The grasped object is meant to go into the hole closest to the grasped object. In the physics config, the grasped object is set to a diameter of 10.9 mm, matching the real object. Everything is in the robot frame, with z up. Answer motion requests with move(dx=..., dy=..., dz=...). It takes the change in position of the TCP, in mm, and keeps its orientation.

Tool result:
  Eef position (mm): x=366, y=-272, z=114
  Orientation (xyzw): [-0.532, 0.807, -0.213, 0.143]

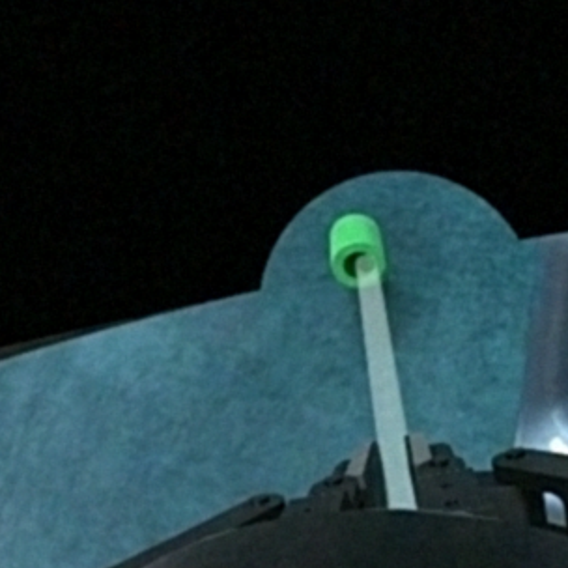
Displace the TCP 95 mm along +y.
move(dx=0, dy=95, dz=0)
